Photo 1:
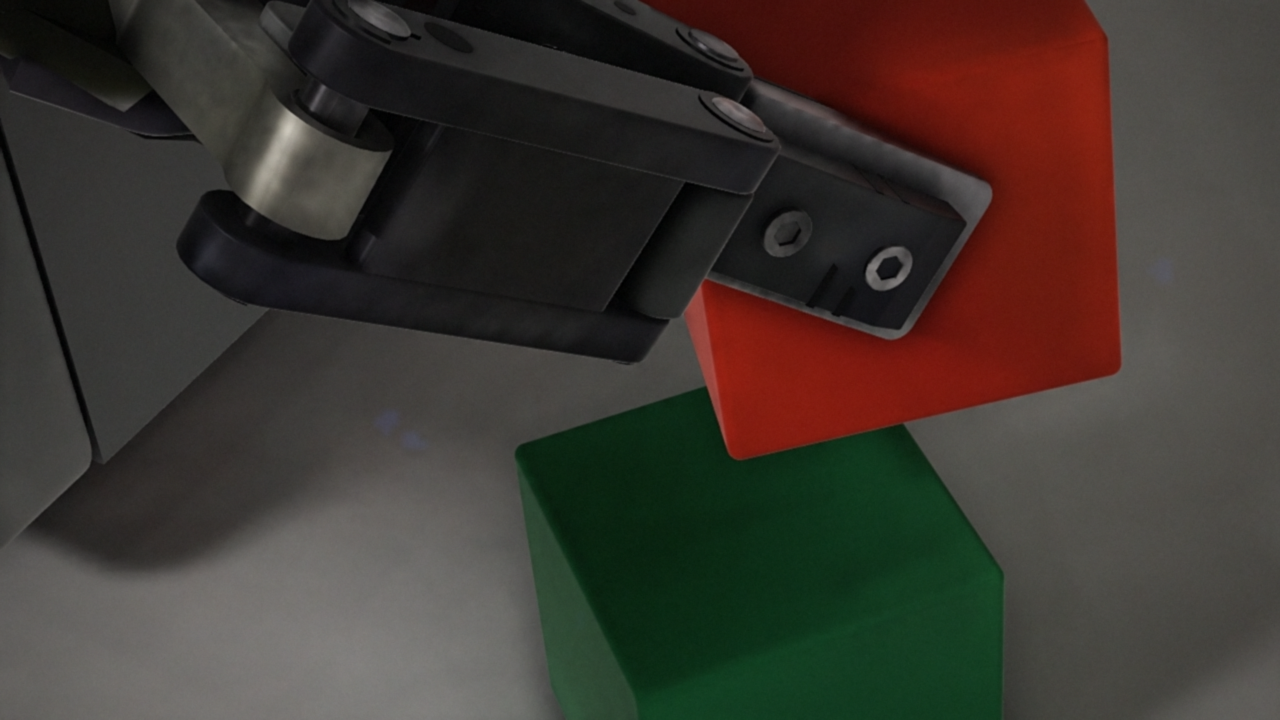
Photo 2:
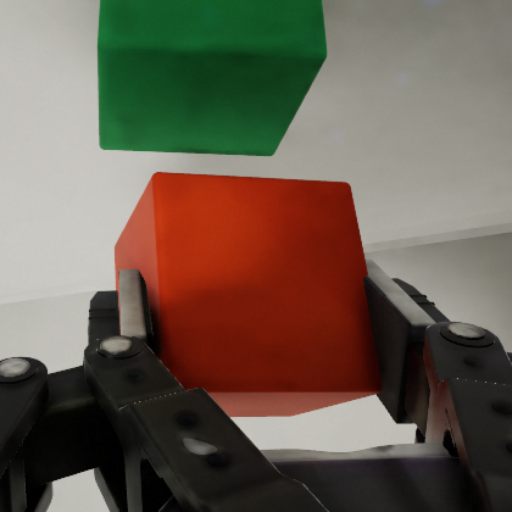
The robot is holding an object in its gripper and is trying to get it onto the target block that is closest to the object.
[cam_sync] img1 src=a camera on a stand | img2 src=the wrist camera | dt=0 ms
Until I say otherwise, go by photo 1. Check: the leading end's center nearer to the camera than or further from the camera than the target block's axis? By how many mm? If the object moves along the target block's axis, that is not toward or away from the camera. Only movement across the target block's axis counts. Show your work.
Photo 1: leading end at (879, 304), target block at (750, 505)
Photo 2: leading end at (220, 215), target block at (197, 110)
Let g be the gap along the axis, d the offset away from photo 1's camera, and s the offset to the right in photo 1
s ≈ 18.0 mm
In photo 1 it looks 24.5 mm out along the axis: 0.71 g + 0.71 d - 0.03 s = 24.5
In photo 2 it looks 5.8 mm across the axis (right is positive): 0.88 d - 0.48 s = 5.8
Solving: g = 18.9 mm, d = 16.4 mm
Final answer: further, 16.4 mm

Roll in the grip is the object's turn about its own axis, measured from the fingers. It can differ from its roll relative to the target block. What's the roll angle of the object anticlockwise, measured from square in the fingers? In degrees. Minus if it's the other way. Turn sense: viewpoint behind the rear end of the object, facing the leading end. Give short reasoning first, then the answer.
Across its leading end, its midline runs from (692, 347) to (1065, 263)
Square in the fingers, that would run from (705, 371) to (1048, 240)
So it's rolled about 13° clockwise
Final answer: -13

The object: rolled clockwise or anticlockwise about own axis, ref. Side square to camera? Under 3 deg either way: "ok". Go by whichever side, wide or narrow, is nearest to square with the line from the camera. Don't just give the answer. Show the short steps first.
Across its leading end, its midline runs from (692, 347) to (1065, 263)
Square to the camera, that would run from (689, 326) to (1072, 283)
So it's rolled about 10° anticlockwise
Final answer: anticlockwise

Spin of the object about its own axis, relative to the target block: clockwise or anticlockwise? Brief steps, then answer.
Across its leading end, its midline runs from (692, 347) to (1065, 263)
Matched to the target block, that would run from (702, 366) to (1052, 245)
So it's rolled about 10° clockwise
Final answer: clockwise

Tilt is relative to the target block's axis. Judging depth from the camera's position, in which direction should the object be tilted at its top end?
Toward the camera's position

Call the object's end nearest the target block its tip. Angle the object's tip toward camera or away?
away

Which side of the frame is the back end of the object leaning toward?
Left

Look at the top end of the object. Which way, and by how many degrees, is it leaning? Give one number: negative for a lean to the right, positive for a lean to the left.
+4°
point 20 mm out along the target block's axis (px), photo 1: (741, 391)
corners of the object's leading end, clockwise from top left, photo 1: (658, 239), (1011, 160), (1125, 377), (731, 467)
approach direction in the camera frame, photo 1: [0.08, 0.74, 0.66]
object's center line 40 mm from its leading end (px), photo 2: (236, 366)
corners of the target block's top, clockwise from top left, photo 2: (96, 47), (330, 56), (274, 158), (98, 151)
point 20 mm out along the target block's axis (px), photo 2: (198, 184)
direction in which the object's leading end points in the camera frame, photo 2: [-0.03, -0.91, 0.40]
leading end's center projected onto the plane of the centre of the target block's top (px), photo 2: (218, 153)
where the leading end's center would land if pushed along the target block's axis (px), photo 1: (883, 410)

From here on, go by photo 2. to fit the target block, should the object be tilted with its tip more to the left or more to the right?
right

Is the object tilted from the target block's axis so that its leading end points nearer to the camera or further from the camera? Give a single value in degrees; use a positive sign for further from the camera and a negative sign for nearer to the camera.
1

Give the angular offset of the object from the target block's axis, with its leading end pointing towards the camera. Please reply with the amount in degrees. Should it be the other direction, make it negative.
-1
